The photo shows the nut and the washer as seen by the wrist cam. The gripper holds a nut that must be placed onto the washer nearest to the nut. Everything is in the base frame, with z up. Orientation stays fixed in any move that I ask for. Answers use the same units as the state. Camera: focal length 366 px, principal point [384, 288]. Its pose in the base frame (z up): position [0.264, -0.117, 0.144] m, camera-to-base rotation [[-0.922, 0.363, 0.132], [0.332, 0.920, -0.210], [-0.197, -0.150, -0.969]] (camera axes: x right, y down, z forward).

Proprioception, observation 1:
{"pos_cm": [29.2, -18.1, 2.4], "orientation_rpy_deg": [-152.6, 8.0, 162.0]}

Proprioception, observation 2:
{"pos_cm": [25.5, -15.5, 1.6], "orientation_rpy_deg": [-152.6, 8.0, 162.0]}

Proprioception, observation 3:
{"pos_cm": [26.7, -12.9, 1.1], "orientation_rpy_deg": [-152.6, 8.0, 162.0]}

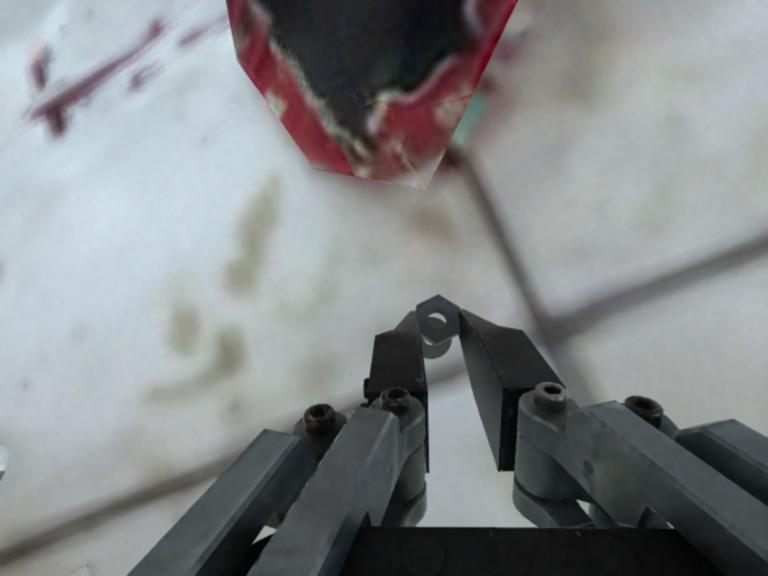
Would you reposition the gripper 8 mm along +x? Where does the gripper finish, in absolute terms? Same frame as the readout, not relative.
[27.5, -12.9, 1.1]
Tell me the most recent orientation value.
[-152.6, 8.0, 162.0]
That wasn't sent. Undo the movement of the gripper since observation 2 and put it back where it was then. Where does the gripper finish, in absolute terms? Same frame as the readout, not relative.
[25.5, -15.5, 1.6]
